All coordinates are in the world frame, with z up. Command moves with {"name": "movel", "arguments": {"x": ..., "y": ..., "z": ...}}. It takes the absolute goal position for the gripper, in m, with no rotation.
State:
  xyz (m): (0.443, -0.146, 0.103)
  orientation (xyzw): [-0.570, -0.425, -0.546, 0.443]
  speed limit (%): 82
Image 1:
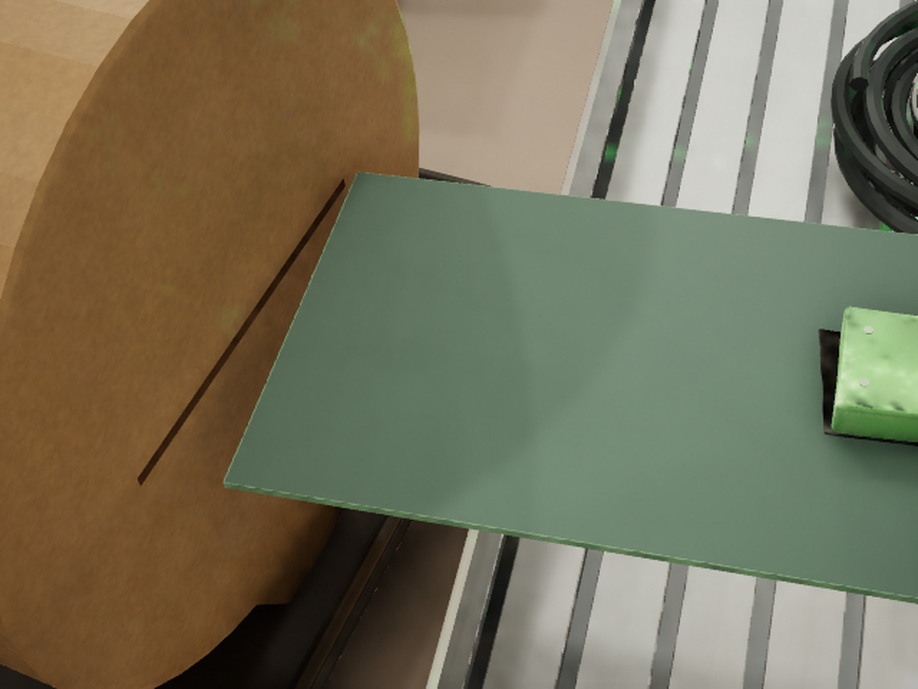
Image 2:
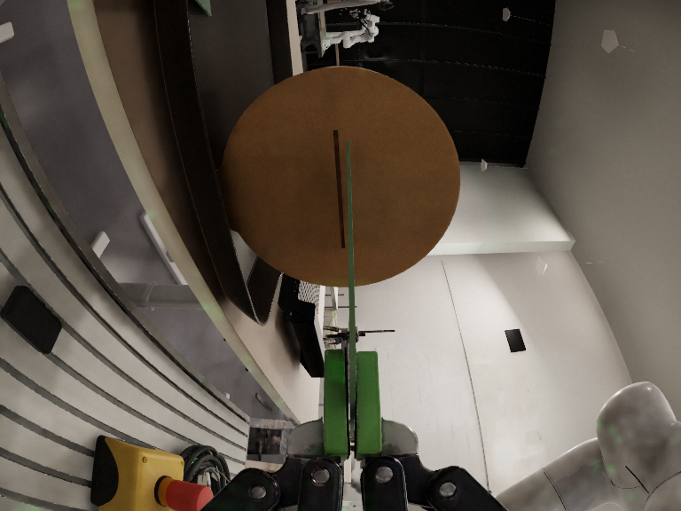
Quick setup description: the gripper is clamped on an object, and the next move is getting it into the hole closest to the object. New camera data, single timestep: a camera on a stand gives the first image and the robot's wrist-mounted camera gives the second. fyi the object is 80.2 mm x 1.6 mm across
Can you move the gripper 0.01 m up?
{"name": "movel", "arguments": {"x": 0.443, "y": -0.146, "z": 0.113}}
